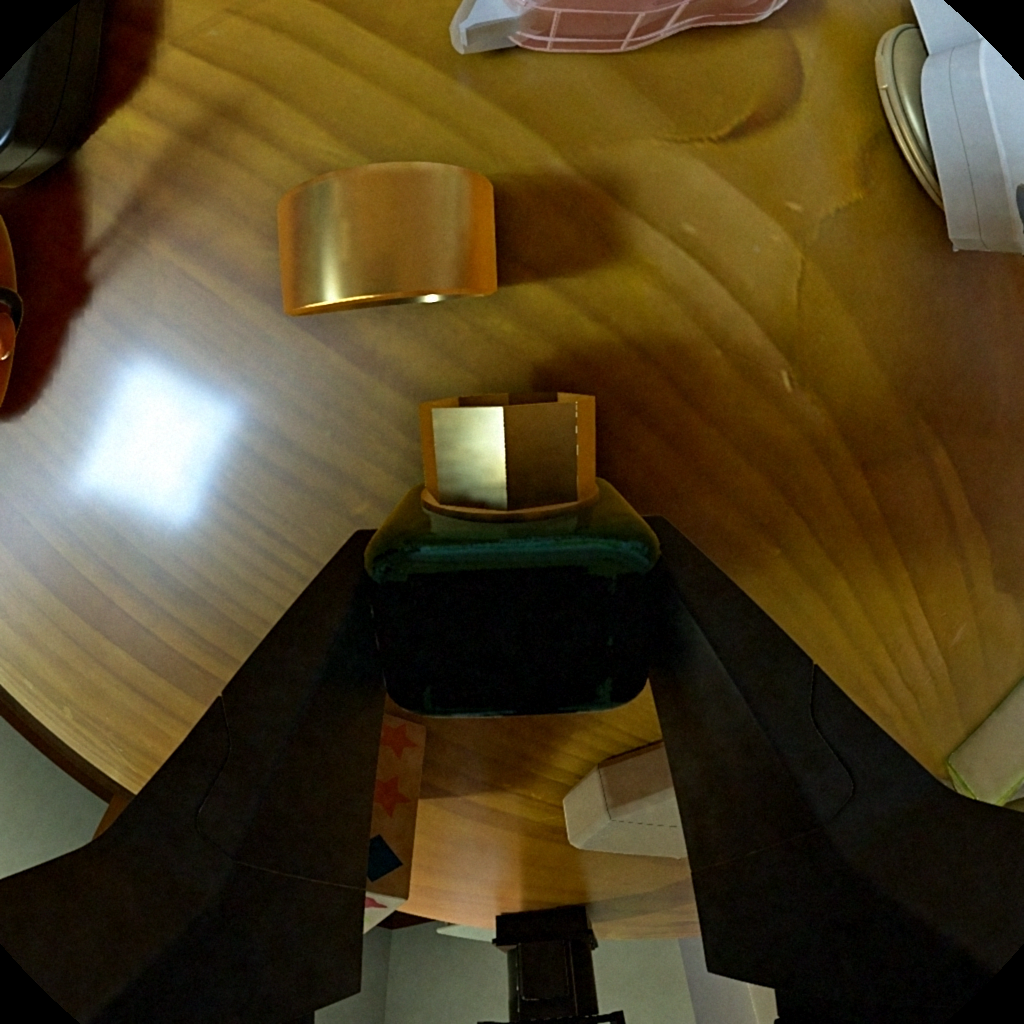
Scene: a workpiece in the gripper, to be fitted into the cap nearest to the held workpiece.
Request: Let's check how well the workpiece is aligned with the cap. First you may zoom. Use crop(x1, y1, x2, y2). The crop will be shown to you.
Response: crop(200, 190, 830, 820)
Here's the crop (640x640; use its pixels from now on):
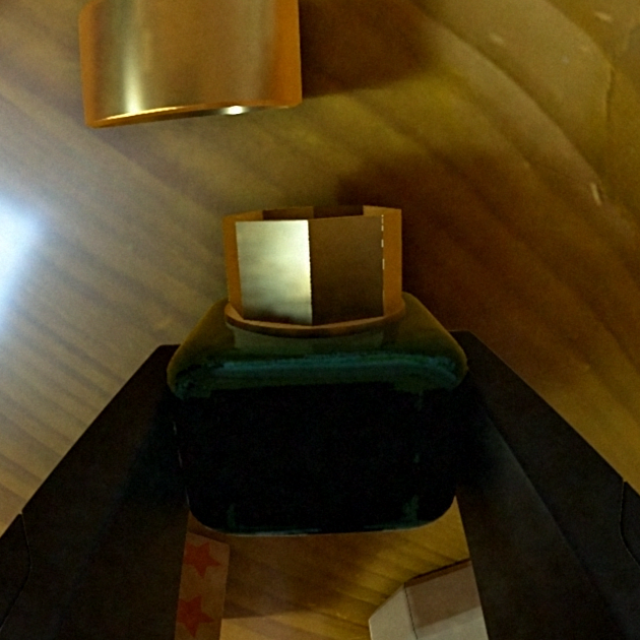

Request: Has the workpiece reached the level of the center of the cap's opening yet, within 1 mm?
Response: No

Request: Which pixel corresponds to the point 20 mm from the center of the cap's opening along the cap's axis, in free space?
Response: [206, 248]

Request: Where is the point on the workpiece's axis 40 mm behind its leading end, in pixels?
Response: [319, 456]

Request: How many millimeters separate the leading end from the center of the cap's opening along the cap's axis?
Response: 14.7 mm

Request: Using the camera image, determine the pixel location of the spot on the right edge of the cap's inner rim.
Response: [289, 106]

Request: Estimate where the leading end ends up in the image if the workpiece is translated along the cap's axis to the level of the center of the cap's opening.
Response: [306, 105]

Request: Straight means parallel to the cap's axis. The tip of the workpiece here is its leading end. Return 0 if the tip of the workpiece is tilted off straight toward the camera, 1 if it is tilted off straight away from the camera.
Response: 1

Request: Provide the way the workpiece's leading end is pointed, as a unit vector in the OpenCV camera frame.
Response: [-0.03, -0.96, -0.29]

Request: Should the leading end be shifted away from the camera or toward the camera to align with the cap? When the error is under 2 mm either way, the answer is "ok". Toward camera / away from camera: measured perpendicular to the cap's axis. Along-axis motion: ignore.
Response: Away

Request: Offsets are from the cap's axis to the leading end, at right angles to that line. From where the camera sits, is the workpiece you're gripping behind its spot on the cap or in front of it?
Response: In front

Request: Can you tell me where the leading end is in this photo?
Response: [310, 209]

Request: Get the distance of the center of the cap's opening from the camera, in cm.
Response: 6.9 cm

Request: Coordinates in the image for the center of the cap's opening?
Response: [193, 114]
